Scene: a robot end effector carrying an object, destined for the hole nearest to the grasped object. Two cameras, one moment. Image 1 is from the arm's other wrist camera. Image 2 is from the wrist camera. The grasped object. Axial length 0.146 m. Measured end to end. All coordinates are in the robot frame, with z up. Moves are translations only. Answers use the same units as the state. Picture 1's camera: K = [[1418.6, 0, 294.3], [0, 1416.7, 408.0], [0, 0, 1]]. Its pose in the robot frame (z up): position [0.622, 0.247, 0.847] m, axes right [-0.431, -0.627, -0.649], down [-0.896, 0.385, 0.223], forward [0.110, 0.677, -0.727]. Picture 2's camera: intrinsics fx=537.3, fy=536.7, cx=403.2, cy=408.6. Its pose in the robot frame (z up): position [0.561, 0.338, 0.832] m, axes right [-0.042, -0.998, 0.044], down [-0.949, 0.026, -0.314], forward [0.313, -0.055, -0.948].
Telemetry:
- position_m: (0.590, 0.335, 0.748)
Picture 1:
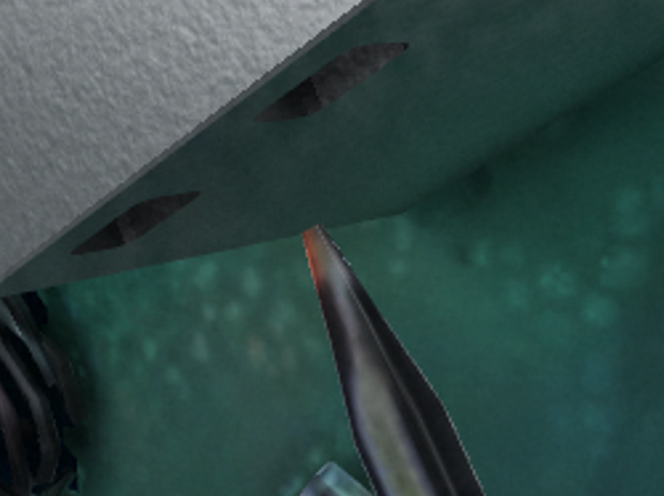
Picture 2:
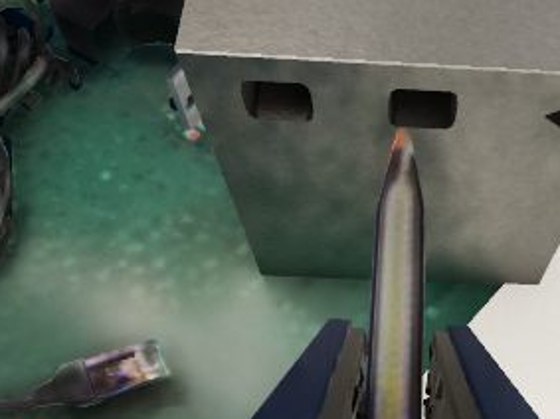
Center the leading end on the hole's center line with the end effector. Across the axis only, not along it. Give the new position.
(0.590, 0.331, 0.742)
